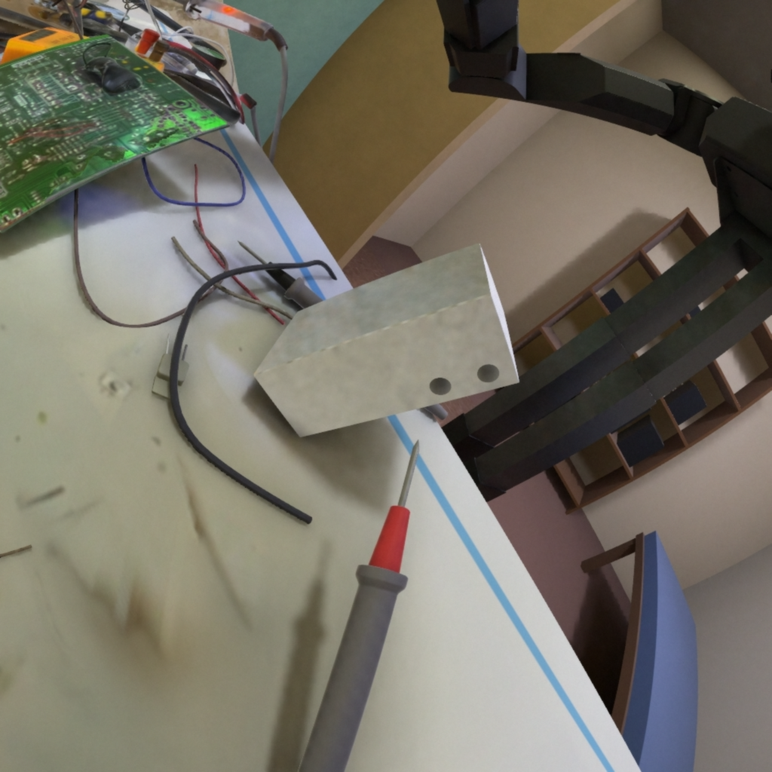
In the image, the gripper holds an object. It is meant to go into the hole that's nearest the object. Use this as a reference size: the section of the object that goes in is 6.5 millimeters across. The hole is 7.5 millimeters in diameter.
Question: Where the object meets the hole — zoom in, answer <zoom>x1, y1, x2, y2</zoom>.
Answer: <zoom>340, 320, 560, 540</zoom>
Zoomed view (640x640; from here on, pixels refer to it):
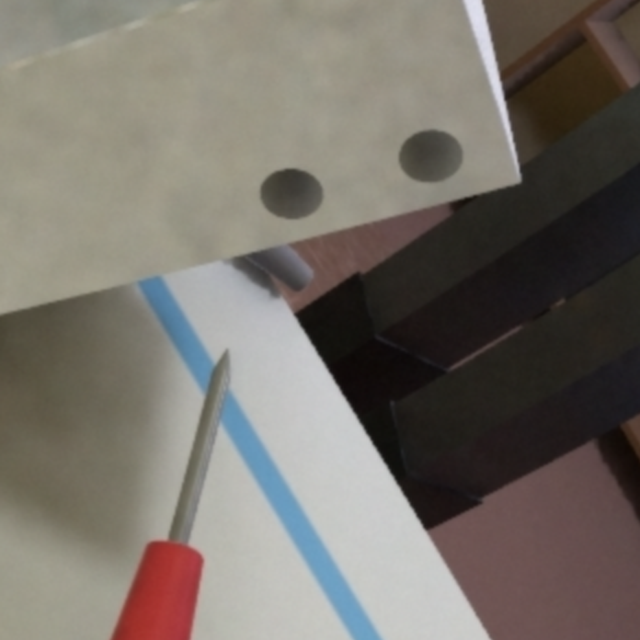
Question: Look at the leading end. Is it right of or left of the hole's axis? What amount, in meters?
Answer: 0.0053 m left
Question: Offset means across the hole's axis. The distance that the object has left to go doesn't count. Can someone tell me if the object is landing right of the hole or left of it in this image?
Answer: It's landing left of it.
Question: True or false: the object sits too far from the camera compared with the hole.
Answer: True
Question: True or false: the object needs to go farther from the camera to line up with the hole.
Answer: False
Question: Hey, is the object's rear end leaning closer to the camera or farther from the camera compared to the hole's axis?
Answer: Farther
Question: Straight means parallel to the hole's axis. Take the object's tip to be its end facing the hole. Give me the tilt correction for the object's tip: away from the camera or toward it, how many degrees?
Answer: Away from the camera, 18°
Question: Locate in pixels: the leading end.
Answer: [228, 347]
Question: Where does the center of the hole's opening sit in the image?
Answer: [291, 194]
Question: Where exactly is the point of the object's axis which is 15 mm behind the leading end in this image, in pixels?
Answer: [193, 482]
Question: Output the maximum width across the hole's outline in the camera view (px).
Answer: 64
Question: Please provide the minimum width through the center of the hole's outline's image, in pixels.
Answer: 50
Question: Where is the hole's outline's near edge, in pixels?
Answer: [294, 168]
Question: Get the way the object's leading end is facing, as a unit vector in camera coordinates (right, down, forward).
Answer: [0.26, -0.81, 0.53]
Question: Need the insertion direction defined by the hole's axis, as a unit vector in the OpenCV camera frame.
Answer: [0.15, -0.61, 0.78]
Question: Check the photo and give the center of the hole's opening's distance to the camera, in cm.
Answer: 13.3 cm
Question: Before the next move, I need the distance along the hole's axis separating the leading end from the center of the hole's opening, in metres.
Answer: 0.0246
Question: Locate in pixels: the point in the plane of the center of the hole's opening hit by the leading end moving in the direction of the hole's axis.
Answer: [246, 198]
